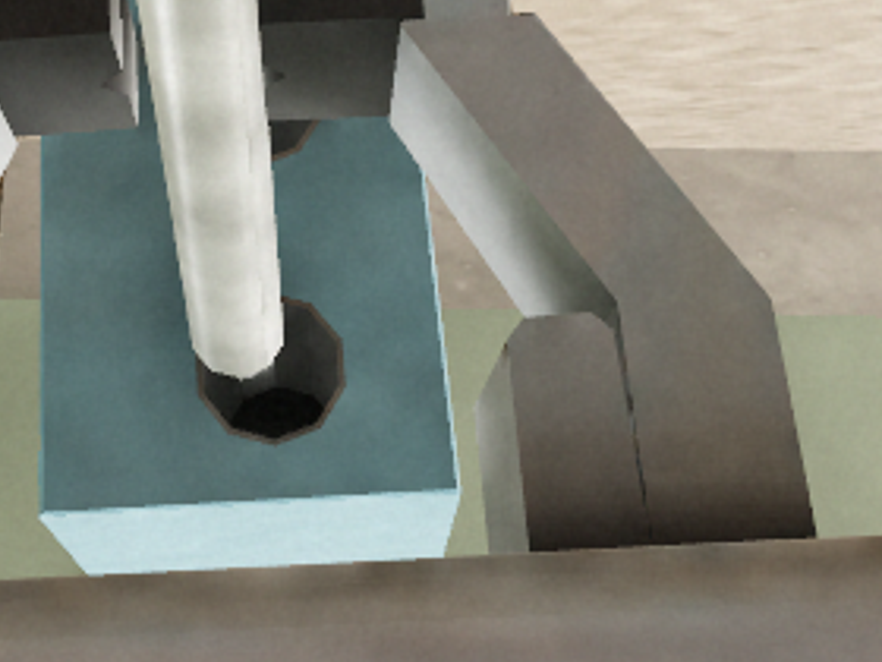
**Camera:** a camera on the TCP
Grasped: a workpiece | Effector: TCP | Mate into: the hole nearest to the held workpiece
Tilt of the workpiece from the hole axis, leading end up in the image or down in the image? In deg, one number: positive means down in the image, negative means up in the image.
10
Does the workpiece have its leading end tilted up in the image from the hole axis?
no
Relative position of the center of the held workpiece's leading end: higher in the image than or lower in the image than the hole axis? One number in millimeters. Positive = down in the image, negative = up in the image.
0.6
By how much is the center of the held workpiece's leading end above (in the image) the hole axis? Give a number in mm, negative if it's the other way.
-0.6
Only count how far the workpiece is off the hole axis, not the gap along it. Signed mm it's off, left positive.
2.5 mm
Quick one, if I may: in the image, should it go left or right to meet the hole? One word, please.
right
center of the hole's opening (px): (270, 367)
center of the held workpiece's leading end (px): (237, 332)
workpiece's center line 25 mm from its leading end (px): (222, 202)
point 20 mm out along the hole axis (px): (262, 313)
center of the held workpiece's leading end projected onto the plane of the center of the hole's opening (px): (245, 373)
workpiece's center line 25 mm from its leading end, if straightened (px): (221, 252)
